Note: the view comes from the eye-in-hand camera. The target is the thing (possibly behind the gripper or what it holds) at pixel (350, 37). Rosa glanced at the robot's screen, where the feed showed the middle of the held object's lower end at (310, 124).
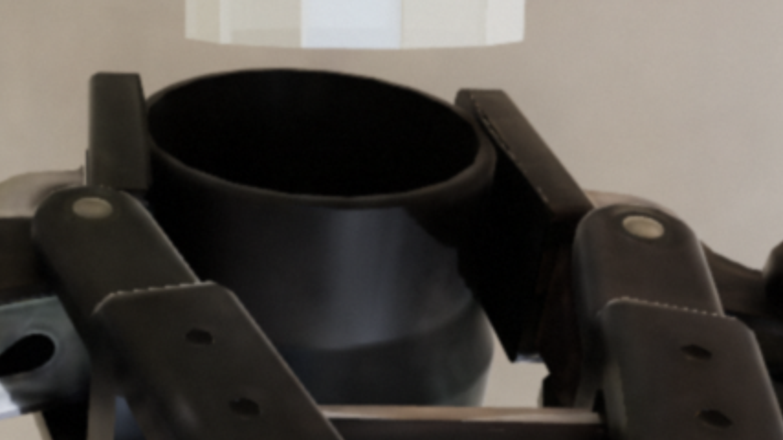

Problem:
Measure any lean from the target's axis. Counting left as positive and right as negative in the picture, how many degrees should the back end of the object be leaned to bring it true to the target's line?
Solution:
-3°
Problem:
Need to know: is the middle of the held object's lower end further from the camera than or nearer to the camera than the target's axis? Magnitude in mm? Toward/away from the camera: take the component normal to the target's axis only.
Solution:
Unclear from this view: somewhere between 4.0 mm nearer and 11.0 mm further. I'd look again from closer, or from another side.
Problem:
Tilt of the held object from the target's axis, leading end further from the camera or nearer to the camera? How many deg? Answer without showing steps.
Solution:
14° nearer
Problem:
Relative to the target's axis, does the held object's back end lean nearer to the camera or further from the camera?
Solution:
Further
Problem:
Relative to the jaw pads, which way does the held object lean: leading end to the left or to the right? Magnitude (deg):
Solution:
1° left
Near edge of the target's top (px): (353, 49)
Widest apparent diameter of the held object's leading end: 369 px
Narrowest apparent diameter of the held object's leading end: 136 px
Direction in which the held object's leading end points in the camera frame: [0.02, -0.93, -0.37]
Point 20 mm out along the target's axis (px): (346, 193)
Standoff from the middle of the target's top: 11.6 mm
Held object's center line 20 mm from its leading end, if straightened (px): (307, 274)
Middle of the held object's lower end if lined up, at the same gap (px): (348, 128)
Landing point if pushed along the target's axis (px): (312, 35)
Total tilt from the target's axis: 14°
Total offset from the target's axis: 5.7 mm
